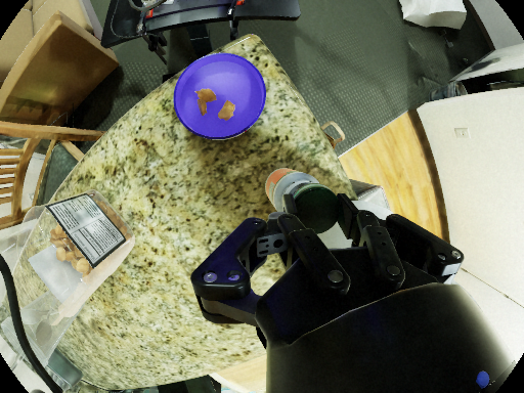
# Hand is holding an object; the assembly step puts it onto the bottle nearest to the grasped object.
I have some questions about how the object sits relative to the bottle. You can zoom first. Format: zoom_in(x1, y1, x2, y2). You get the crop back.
zoom_in(260, 150, 370, 260)
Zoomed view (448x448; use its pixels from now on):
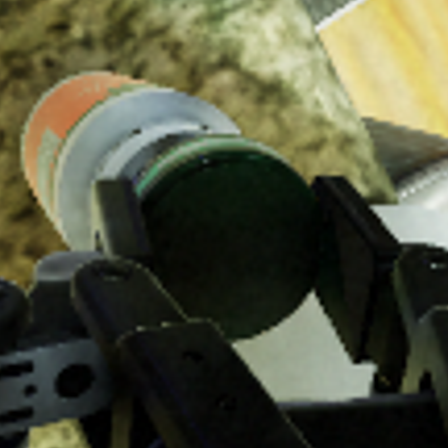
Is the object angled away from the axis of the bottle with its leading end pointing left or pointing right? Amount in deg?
7.7 degrees right
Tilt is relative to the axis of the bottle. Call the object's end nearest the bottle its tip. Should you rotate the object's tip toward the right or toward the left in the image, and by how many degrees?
Toward the left, 7.7°
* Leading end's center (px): (216, 228)
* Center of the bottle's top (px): (188, 216)
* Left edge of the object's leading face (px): (120, 226)
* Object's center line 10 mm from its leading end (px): (226, 246)
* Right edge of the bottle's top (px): (267, 214)
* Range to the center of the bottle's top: 18.7 cm
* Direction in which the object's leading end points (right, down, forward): [0.04, -0.31, 0.95]
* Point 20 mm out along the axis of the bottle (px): (218, 239)
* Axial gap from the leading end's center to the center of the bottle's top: 14 mm
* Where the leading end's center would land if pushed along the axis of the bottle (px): (195, 213)
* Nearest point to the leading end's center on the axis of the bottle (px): (208, 231)
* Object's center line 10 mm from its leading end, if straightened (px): (233, 240)
